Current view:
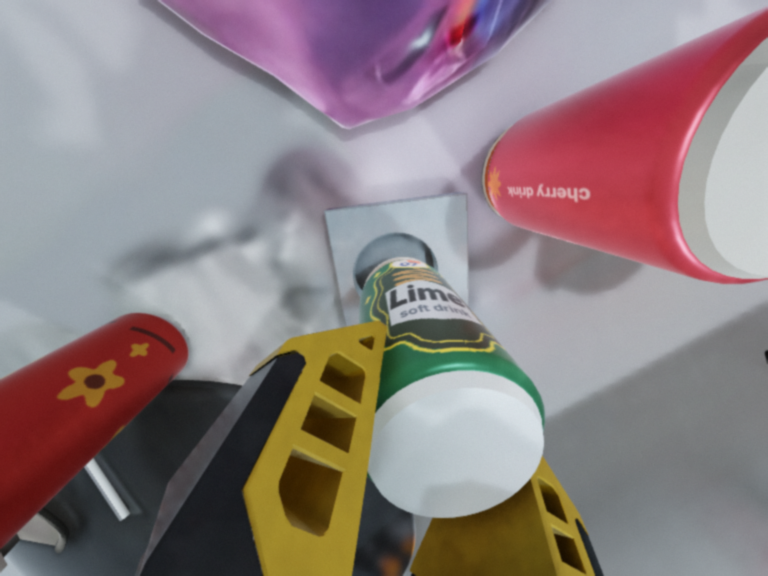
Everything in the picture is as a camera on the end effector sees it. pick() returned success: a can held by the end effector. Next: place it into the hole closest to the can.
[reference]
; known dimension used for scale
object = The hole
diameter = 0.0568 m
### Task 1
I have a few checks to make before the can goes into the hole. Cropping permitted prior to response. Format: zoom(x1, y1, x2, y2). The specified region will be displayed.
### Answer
zoom(270, 180, 620, 530)
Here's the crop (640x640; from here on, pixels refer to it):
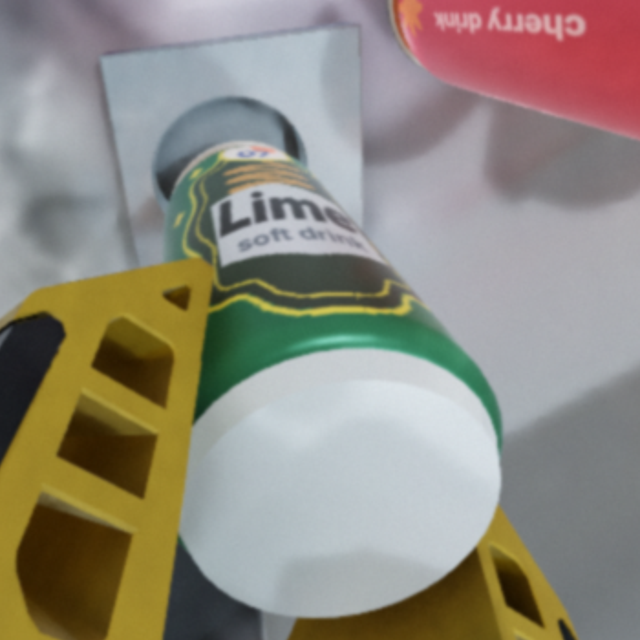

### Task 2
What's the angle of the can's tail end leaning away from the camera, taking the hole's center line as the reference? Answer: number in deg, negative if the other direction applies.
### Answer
0

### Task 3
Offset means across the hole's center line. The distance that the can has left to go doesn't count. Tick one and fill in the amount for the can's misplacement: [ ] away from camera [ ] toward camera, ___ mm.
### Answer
Away from camera, 13.9 mm

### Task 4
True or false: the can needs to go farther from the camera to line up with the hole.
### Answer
False

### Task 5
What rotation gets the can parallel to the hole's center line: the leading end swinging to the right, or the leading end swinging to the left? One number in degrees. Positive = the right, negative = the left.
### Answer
1

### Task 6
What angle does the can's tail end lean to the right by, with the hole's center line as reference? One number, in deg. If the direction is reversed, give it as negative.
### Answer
1
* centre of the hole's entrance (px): (230, 174)
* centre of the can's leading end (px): (241, 210)
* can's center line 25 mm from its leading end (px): (251, 237)
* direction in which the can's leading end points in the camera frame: [-0.06, -0.34, 0.94]
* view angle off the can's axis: 22°
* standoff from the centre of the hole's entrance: 1.4 mm
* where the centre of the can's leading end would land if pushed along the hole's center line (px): (241, 208)
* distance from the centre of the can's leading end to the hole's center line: 13.9 mm
